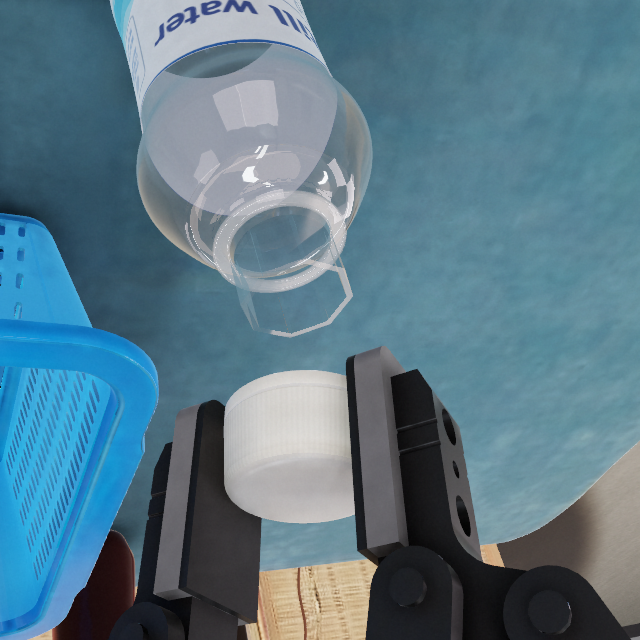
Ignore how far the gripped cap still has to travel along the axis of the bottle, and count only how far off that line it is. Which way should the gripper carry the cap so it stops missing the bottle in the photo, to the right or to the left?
It should carry it to the right.
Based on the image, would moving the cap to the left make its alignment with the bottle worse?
Yes
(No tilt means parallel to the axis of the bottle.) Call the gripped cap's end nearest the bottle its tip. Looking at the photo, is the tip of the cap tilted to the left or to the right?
To the right.
